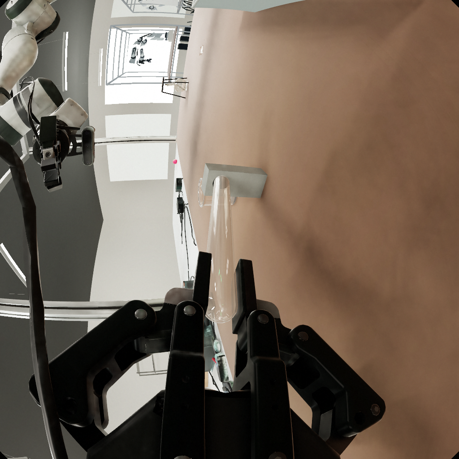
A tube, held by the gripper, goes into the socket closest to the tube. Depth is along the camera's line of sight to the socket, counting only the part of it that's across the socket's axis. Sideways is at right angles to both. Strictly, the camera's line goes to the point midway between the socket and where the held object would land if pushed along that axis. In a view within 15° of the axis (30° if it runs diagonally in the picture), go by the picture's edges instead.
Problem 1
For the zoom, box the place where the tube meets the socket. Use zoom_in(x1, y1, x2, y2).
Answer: zoom_in(160, 140, 260, 240)
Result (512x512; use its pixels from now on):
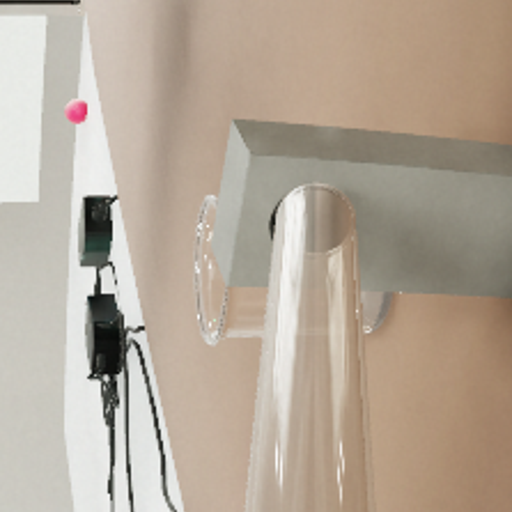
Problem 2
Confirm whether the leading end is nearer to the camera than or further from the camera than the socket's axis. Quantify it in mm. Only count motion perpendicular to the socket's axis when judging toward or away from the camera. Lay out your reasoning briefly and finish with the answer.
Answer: Leading end at (315, 220), socket at (310, 222)
Gap along the axis ≈ 2.7 mm
Pushed straight in, it lands at (312, 214)
Its miss has a component of 5.7 px nearer to the camera
Scale that way ≈ 3.75 px/mm
Offset = 5.7 / 3.75 = 1.5 mm
Final answer: nearer, 1.5 mm
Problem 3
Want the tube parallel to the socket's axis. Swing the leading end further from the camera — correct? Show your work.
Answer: Leading end at (315, 220)
50 mm back along its center line: (313, 314)
If it were straight, that would be at (382, 338)
The difference has a component of 47.8 px nearer to the camera
At about 4.29 px/mm, that's 47.8 / 4.29 = 11.1 mm
Its back end leans asin(11.1 / 50) = 13° that way, so its leading end points further from the camera
Final answer: no
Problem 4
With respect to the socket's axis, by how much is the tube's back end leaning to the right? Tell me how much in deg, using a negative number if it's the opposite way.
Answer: -10
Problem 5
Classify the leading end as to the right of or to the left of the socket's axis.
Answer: right
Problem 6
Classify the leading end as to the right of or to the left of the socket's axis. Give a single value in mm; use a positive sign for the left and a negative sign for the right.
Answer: -1.4
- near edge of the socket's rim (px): (292, 190)
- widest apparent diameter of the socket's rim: 84 px
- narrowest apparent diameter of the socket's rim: 71 px
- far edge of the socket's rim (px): (327, 253)
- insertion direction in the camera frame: [-0.28, -0.62, 0.73]
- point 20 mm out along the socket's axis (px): (333, 264)
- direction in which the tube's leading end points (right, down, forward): [-0.02, -0.54, 0.84]
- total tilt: 17°
